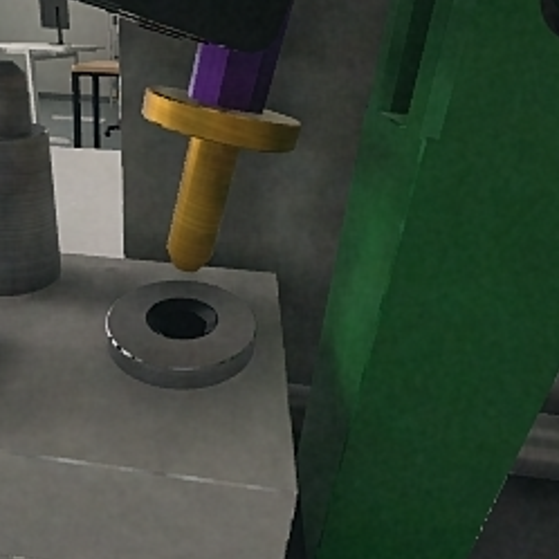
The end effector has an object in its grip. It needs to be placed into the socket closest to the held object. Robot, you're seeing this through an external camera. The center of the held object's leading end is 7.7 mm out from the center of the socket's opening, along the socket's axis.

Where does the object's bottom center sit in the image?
(186, 265)

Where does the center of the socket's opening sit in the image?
(182, 317)

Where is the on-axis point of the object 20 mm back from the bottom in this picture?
(212, 155)

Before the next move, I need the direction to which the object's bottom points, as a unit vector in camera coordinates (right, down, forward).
[-0.22, 0.90, 0.37]

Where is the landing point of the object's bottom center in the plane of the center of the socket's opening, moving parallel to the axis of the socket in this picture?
(184, 302)

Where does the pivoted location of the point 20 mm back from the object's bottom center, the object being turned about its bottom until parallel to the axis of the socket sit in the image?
(190, 153)

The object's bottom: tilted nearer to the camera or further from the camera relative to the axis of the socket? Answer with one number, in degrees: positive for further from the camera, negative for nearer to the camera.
-1.7

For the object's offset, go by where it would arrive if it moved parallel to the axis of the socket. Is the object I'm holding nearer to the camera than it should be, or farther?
It's farther than it should be.

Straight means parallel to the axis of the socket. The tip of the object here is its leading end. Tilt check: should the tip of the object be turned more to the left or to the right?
right

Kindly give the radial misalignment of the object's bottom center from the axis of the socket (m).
0.005
